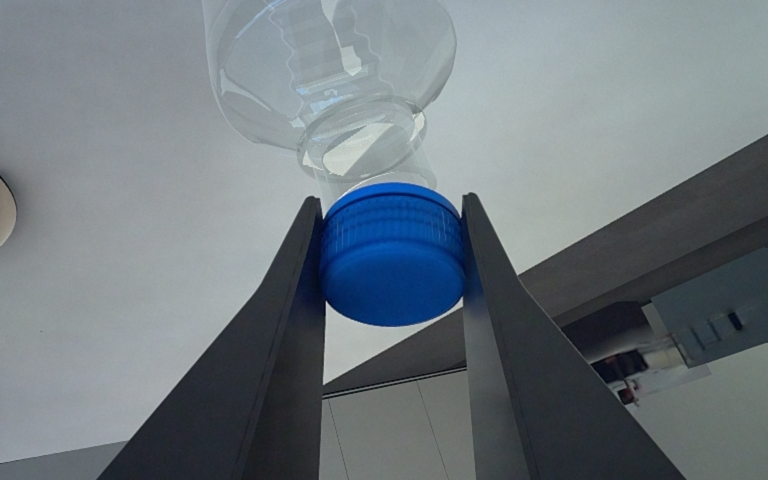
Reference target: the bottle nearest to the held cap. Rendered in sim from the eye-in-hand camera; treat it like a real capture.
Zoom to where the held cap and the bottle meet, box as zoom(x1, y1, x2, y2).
zoom(290, 100, 490, 300)
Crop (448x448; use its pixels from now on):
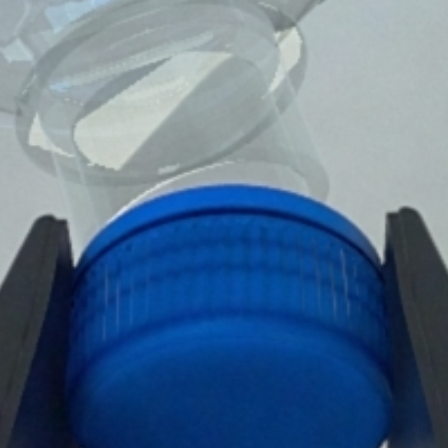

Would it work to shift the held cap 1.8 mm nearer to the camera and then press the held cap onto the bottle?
No. Swing the held cap's rear end 13 degrees to the right and 18 degrees further from the camera, pivoting on its leading end. Then make that move, and guide it straight on.

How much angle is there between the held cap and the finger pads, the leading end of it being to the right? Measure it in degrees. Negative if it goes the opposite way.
-2
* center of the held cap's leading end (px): (228, 295)
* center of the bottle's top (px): (207, 226)
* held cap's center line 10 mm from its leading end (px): (230, 374)
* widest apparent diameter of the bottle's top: 259 px
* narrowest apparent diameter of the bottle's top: 119 px
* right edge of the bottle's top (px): (331, 183)
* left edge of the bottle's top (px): (85, 269)
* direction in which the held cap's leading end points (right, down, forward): [-0.02, -0.77, 0.64]
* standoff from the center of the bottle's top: 7.3 mm
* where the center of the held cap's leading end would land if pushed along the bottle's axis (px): (207, 235)
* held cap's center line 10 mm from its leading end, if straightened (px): (258, 383)
